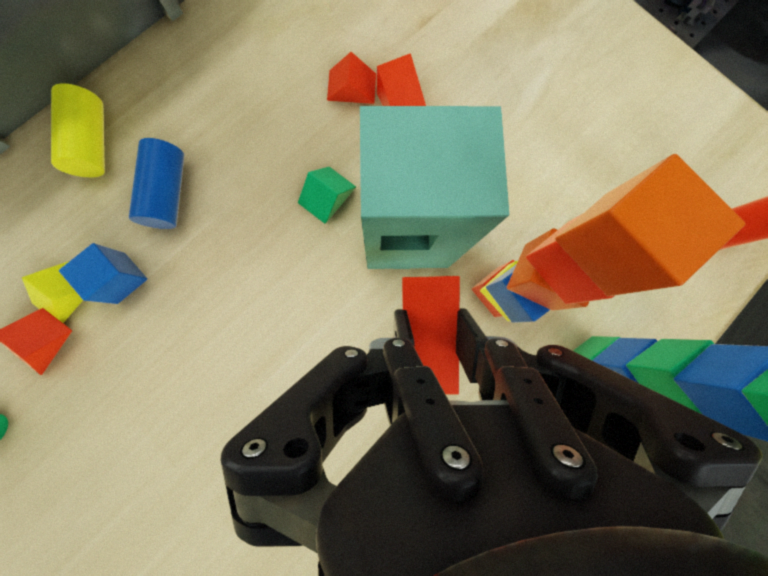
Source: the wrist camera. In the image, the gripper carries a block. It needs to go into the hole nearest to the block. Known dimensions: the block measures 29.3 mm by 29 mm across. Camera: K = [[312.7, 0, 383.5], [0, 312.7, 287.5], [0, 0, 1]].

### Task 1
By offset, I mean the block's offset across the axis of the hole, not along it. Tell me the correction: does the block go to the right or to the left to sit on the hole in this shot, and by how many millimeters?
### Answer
To the left, 11.1 millimeters

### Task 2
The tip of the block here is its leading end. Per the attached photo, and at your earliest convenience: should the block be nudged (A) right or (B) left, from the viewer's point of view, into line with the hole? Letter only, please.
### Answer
B

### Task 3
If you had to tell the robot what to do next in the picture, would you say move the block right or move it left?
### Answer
I'd say move it left.

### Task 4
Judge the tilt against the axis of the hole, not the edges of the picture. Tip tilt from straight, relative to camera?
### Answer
11° away from the camera.

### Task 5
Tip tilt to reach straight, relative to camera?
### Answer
11° toward the camera.

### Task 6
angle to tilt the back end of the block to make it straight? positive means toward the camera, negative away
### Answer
-11°

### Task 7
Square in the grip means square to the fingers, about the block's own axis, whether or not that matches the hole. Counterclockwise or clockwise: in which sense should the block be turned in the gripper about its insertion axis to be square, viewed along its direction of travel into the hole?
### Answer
Clockwise

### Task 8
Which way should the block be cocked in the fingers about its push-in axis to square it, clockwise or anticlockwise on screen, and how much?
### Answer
clockwise, 5°

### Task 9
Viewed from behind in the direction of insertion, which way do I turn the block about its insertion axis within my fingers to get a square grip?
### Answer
Clockwise

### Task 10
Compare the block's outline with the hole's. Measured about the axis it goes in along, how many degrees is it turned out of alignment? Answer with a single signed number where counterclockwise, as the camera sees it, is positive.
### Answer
+5 degrees

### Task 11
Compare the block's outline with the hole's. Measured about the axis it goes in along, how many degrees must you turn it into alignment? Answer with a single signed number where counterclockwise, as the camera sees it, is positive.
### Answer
-5 degrees

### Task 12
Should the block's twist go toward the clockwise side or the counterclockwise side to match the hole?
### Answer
clockwise
